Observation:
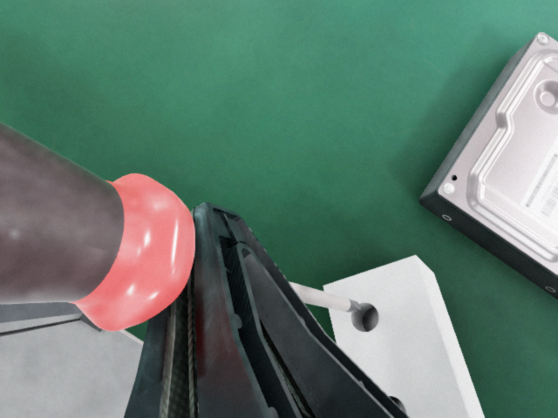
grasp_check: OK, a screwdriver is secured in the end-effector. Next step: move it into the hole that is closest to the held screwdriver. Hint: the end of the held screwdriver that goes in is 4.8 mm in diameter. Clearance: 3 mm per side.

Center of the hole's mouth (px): (364, 317)
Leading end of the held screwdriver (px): (359, 308)
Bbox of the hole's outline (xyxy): [350, 302, 378, 332]
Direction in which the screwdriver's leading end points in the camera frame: [0.51, 0.28, 0.81]
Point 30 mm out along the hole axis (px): (334, 305)
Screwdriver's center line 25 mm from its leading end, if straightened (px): (333, 297)
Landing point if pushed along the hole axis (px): (360, 308)

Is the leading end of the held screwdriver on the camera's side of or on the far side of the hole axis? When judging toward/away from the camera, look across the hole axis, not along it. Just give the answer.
Far side

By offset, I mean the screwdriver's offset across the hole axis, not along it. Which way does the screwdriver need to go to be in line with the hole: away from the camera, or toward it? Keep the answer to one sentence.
It needs to go toward the camera.

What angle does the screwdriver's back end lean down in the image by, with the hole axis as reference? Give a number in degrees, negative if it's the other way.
+3

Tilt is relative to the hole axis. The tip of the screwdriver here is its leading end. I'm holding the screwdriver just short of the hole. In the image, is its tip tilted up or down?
Up

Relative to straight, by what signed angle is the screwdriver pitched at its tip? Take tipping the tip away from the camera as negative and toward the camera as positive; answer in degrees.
+2°

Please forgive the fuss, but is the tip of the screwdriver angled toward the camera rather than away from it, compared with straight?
Yes

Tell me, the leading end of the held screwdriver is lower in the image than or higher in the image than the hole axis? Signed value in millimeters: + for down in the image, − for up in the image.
-2.3
